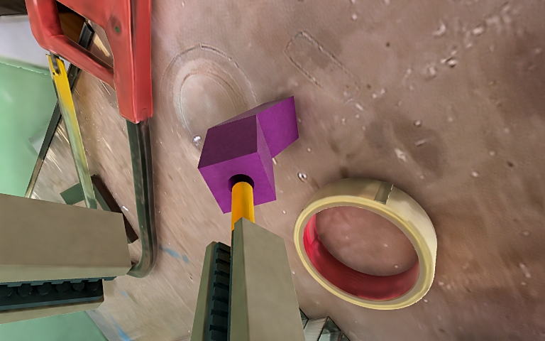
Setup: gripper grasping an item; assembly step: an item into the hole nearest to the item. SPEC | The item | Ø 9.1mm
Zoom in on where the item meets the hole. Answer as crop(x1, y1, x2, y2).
crop(190, 150, 290, 250)
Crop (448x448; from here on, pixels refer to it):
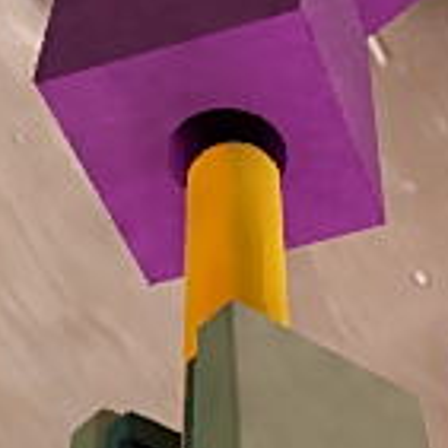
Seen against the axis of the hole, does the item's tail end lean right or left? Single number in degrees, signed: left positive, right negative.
-3
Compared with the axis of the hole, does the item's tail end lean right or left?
right
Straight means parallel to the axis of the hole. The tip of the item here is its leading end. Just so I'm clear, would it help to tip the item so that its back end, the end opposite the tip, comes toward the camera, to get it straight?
Yes
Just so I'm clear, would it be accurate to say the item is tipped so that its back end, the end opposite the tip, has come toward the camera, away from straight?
No
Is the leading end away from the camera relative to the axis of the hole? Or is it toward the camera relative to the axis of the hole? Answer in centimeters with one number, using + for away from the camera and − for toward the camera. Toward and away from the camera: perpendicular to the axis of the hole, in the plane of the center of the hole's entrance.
-0.3
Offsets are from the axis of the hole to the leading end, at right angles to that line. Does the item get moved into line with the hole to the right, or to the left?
left
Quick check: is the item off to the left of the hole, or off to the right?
It's off to the right.
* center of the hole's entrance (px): (226, 156)
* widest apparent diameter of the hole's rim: 123 px
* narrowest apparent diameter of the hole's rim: 94 px
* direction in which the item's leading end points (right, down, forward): [-0.10, -0.64, 0.77]
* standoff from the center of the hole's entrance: 0.5 cm
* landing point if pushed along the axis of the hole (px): (234, 131)
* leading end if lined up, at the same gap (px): (225, 187)
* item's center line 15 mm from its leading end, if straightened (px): (228, 265)
